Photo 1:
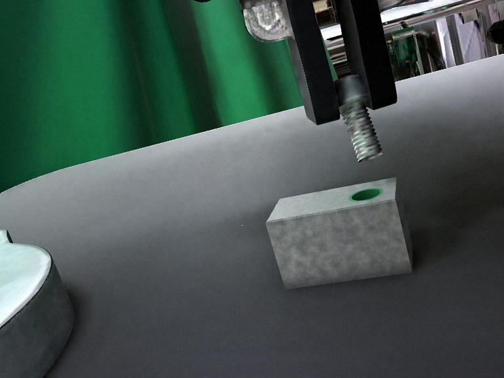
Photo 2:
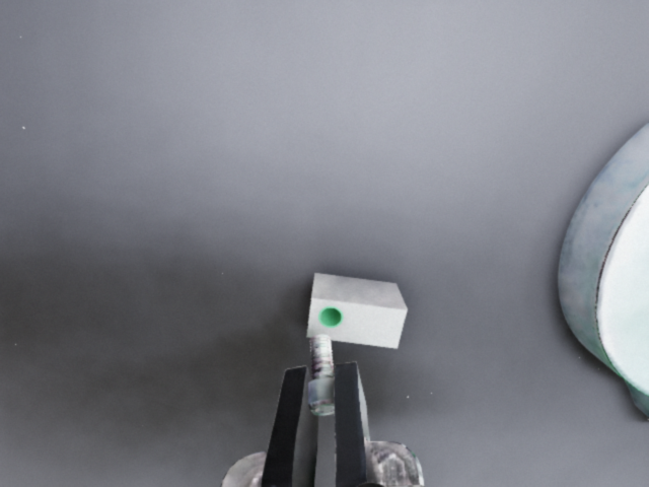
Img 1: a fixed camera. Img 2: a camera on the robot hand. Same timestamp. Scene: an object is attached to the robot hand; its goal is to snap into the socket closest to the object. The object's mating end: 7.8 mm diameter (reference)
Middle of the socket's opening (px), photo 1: (365, 194)
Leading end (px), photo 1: (370, 157)
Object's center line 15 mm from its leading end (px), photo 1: (353, 110)
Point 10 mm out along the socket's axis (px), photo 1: (358, 163)
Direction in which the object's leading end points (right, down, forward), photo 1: [0.30, 0.94, -0.17]
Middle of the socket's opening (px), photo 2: (330, 317)
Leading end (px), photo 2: (320, 339)
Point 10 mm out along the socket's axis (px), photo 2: (330, 332)
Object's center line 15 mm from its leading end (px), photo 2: (323, 380)
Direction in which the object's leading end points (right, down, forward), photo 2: [-0.08, -0.69, 0.72]
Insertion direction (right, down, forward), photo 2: [0.03, -0.33, 0.94]
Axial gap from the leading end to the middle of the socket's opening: 0.98 cm
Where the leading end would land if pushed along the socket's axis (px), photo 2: (321, 324)
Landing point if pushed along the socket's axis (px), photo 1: (378, 188)
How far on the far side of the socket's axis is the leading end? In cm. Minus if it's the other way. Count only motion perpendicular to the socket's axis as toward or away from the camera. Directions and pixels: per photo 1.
0.35
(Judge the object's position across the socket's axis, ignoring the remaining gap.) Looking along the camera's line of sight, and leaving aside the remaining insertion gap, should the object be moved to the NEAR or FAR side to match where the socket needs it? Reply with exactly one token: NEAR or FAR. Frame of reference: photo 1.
NEAR
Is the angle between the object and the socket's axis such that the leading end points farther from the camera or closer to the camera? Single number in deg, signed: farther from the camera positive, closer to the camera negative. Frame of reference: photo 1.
-25
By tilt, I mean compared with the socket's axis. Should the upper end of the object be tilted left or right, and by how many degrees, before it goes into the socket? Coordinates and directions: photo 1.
Right, 6 degrees
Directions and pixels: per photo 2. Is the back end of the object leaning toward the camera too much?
No
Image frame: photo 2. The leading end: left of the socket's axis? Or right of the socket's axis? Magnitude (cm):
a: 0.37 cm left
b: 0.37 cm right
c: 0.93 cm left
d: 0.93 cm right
a
